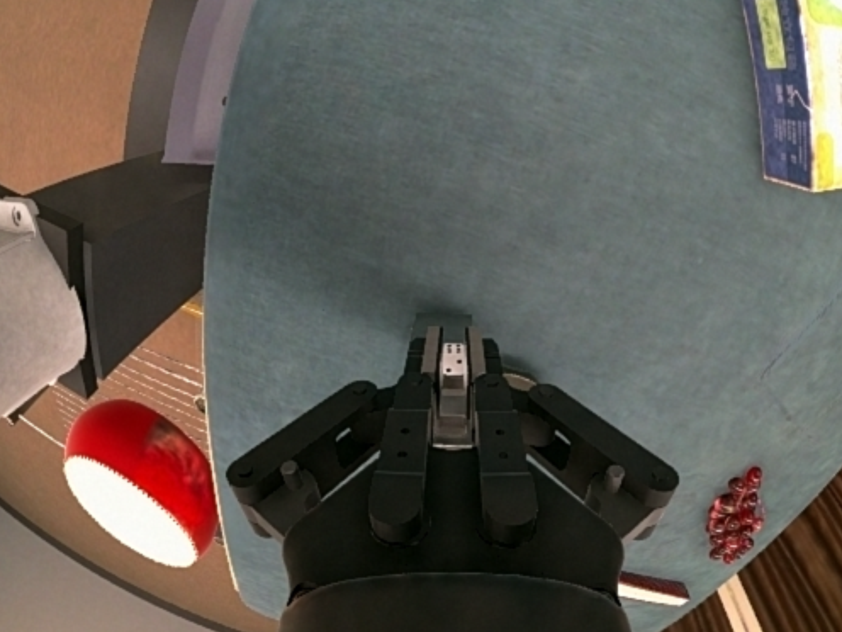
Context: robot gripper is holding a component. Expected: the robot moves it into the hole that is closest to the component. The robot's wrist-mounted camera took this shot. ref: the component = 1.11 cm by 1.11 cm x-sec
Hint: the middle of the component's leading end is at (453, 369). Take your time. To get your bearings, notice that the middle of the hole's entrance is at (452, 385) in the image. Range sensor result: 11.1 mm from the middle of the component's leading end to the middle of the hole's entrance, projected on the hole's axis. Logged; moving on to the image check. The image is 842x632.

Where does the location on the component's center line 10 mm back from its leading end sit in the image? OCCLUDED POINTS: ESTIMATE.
(453, 350)
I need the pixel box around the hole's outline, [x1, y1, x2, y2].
[438, 377, 465, 394]
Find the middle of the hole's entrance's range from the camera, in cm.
20.0 cm
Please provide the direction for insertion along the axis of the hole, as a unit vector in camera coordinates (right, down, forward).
[-0.07, 0.89, 0.45]
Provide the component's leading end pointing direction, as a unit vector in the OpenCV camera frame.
[-0.06, 0.90, 0.44]
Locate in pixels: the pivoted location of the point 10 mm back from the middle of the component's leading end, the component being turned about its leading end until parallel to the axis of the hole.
(454, 350)
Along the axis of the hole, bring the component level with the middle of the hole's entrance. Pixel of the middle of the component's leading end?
(453, 389)
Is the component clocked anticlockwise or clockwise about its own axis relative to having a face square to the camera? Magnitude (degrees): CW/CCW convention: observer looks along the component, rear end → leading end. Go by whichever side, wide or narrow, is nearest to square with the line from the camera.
Hard to tell from this view: probably between 15° clockwise and 14° anticlockwise. I'd look again from closer, or from another side.
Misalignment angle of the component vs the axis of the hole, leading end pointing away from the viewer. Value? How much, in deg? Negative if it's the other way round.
-1
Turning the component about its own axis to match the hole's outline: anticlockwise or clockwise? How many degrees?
Hard to tell from this view: probably between 5° clockwise and 23° anticlockwise. A closer look or another angle would help.
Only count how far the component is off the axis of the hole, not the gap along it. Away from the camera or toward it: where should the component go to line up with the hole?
Away from it
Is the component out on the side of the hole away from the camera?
No
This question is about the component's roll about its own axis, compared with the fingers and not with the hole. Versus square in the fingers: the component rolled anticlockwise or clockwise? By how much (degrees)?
Unclear from this view: probably between 18° clockwise and 11° anticlockwise. I'd look again from closer, or from another side.
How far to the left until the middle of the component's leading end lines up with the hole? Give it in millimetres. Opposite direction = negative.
0.5
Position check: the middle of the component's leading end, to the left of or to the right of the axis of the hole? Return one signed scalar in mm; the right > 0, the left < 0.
0.5
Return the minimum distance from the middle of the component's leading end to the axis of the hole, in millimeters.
2.6 mm
